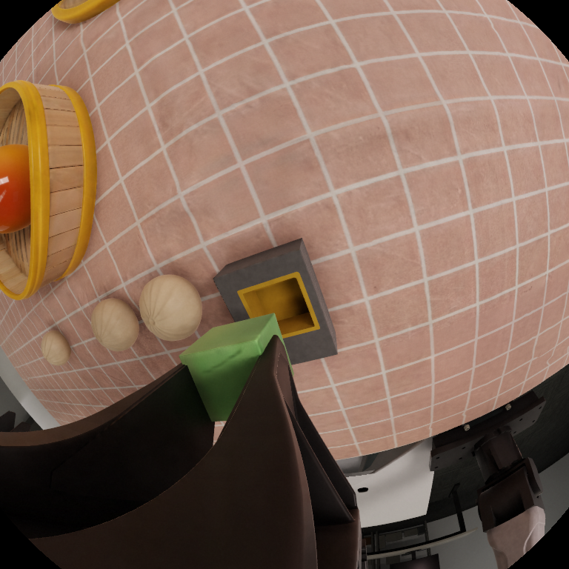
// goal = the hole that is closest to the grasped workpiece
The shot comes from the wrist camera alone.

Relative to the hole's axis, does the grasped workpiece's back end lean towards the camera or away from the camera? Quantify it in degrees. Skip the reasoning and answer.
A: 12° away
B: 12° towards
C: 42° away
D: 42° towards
B
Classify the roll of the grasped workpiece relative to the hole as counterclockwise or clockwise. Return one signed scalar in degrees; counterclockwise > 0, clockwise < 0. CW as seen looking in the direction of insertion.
-3
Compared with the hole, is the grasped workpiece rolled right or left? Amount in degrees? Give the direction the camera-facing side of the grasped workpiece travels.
Right, 3°
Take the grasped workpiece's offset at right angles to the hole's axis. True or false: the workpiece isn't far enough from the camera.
False
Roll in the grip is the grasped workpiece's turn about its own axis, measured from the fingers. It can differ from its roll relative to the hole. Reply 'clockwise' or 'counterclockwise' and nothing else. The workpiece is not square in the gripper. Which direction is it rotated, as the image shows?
counterclockwise
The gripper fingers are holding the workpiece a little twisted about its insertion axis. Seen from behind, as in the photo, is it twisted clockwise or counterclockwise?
Counterclockwise
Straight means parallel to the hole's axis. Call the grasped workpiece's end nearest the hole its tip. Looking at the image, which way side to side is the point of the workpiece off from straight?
Right
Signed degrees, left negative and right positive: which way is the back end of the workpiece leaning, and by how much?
-4°
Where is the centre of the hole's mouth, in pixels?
(279, 310)
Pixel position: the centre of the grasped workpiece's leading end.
(252, 351)
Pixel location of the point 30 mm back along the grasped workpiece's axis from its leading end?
(235, 383)
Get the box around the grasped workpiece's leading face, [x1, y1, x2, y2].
[211, 312, 294, 383]
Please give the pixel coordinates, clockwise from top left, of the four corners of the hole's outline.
(242, 293), (295, 276), (315, 326), (264, 339)
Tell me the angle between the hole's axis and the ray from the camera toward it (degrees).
31°
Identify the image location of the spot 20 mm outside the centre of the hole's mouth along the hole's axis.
(274, 328)
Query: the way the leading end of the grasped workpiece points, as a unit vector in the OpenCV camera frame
[0.12, -0.20, 0.97]
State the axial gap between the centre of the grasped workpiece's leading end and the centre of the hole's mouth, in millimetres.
38.1 mm
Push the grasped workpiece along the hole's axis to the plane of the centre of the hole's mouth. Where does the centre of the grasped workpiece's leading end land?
(266, 313)
